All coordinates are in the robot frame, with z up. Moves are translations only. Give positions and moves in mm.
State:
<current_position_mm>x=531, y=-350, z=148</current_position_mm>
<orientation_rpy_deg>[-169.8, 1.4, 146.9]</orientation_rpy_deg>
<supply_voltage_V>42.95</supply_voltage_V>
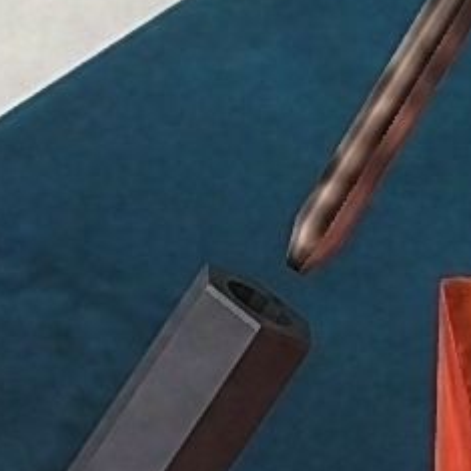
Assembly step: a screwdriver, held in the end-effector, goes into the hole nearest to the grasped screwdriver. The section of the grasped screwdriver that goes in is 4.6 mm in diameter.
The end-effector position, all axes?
x=531, y=-350, z=148

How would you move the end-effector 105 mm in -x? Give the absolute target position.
x=426, y=-350, z=148
